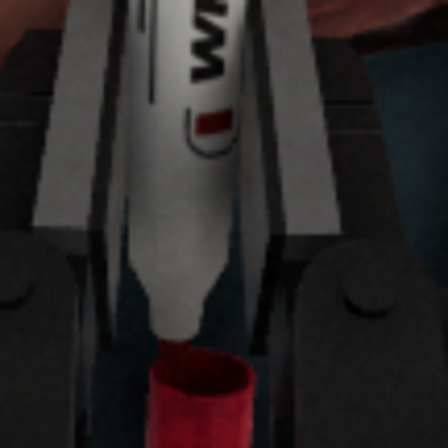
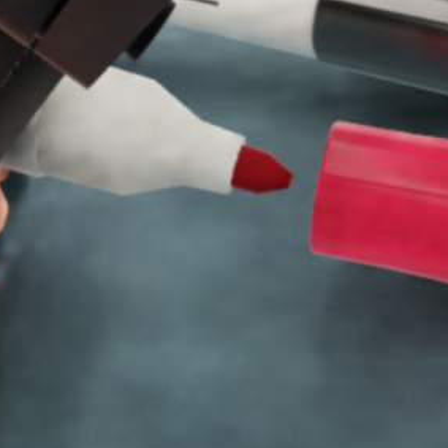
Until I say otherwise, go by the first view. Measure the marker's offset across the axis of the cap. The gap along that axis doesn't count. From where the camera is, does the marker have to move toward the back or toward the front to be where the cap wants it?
back
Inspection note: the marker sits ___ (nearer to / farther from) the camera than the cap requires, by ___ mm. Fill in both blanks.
Nearer to, 3 mm
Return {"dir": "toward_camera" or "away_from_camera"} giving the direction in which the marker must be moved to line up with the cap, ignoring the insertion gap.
{"dir": "away_from_camera"}
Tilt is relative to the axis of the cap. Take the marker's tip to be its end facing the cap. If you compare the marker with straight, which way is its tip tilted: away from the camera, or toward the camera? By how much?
Away from the camera, 7.0 degrees
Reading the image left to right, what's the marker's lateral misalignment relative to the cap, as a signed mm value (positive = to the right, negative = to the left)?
-4 mm
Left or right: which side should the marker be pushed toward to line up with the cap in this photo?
right
